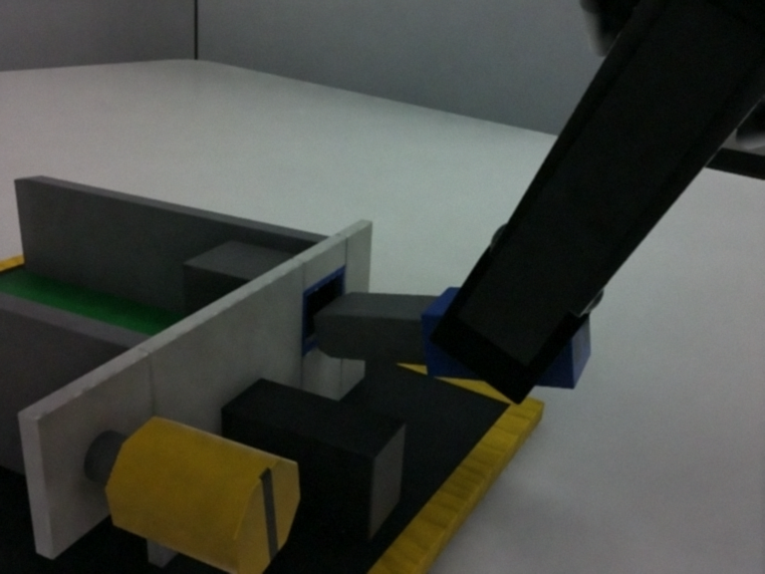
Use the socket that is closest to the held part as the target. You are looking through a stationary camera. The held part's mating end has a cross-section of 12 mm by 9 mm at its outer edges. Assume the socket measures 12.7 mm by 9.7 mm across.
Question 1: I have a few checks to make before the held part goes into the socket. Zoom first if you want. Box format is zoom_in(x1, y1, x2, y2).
zoom_in(240, 220, 450, 430)
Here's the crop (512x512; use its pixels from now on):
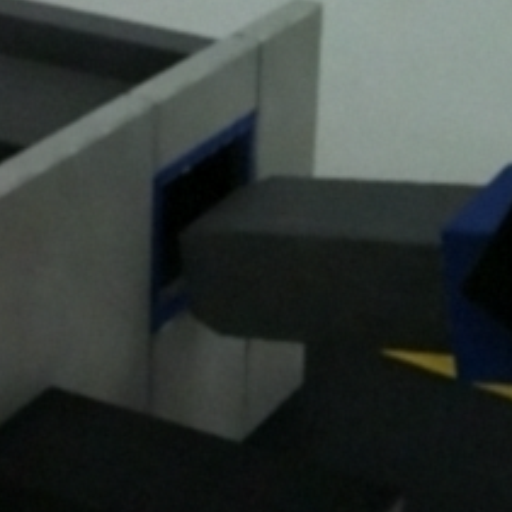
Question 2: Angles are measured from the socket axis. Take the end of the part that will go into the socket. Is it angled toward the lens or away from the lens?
Away from the lens
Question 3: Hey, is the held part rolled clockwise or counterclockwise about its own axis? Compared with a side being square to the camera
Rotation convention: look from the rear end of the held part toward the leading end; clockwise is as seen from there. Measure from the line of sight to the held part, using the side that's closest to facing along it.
Counterclockwise
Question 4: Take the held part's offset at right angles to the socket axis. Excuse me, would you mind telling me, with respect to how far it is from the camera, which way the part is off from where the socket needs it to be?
Too near the camera
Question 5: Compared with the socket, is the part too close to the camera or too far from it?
Too close
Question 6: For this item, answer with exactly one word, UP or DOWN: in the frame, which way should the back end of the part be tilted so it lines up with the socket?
DOWN
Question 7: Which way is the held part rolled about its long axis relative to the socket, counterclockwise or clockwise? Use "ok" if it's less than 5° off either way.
ok
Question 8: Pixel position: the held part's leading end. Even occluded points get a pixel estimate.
(213, 251)
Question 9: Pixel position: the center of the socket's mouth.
(205, 220)
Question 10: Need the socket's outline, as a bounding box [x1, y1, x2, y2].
[162, 134, 246, 310]
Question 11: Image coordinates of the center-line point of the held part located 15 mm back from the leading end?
(384, 262)
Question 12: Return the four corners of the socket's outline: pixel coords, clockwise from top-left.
(165, 188), (246, 134), (242, 248), (162, 310)
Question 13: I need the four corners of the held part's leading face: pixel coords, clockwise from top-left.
(171, 231), (238, 180), (251, 271), (186, 326)
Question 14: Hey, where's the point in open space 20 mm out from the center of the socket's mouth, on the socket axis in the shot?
(432, 277)
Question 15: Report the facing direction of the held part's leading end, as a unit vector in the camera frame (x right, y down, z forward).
[-0.90, -0.04, 0.43]
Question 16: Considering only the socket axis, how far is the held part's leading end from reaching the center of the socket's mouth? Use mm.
2.4 mm
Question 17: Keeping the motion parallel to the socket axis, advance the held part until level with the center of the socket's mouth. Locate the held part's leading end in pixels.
(187, 245)
